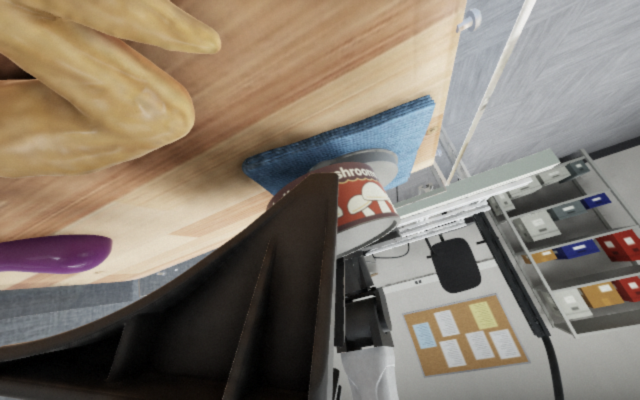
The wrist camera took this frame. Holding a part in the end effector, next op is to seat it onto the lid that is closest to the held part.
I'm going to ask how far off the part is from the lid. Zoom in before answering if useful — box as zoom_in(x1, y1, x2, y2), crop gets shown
zoom_in(20, 0, 410, 390)
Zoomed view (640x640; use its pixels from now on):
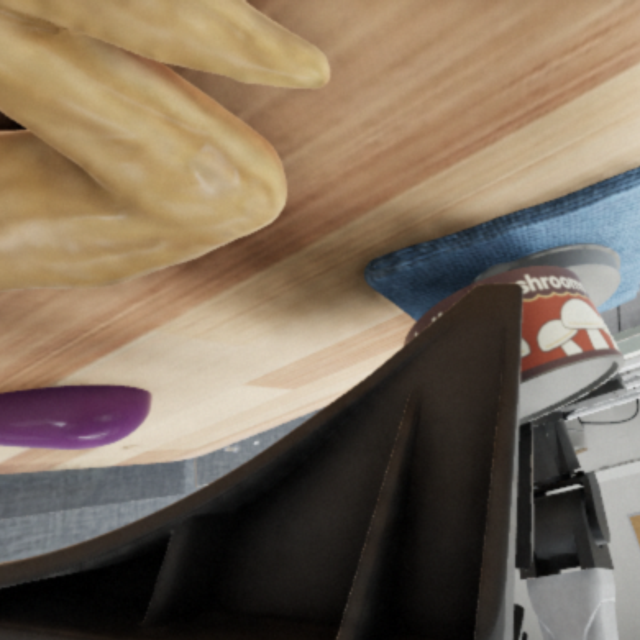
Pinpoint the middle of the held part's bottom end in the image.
(495, 325)
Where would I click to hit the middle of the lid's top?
(548, 307)
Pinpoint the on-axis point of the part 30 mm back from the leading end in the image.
(529, 404)
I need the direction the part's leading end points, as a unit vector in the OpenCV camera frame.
[-0.36, -0.85, 0.39]
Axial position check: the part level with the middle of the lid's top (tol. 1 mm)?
No
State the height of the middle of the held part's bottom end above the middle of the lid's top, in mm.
10.2 mm
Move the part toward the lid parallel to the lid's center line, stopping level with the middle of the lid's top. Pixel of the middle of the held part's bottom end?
(488, 299)
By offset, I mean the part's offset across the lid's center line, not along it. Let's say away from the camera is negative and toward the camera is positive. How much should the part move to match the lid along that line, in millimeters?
-26.1 mm
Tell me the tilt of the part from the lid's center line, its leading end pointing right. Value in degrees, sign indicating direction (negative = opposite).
-7
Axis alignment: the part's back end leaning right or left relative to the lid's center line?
Right
